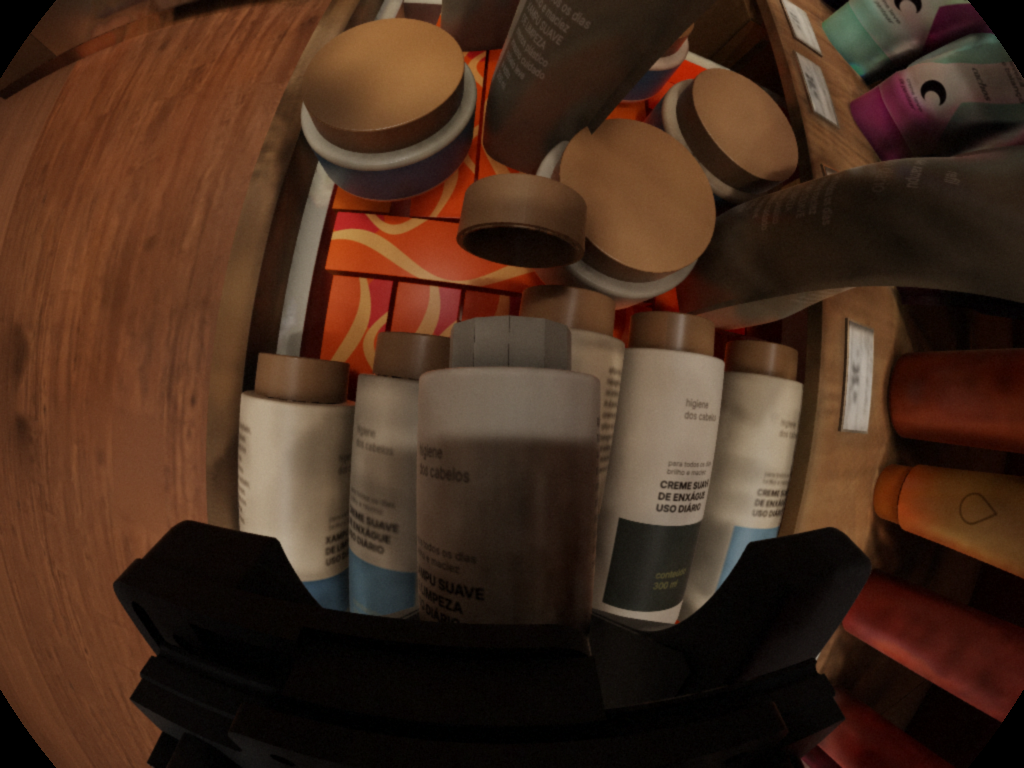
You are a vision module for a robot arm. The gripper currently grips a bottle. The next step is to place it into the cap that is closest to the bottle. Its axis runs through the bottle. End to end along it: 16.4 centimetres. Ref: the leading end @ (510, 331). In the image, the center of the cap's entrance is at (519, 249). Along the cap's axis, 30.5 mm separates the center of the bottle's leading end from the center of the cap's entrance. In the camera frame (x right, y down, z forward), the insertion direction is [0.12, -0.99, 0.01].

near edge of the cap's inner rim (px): (522, 228)
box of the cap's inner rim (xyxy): [463, 226, 577, 267]
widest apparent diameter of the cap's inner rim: 115 px
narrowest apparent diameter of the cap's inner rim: 38 px
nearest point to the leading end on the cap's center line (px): (509, 333)
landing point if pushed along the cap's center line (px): (521, 244)
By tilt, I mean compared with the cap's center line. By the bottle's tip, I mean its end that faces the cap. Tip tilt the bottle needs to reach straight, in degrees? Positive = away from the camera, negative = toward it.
-5°
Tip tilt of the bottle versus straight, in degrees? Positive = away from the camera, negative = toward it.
+5°
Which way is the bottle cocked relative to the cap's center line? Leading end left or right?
left
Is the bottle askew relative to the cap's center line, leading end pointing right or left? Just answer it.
left
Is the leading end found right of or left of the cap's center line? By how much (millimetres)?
0 mm
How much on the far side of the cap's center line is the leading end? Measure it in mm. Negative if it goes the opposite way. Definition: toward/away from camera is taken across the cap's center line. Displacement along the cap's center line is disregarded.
-6
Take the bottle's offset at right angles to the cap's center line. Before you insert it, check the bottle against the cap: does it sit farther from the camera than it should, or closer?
Closer
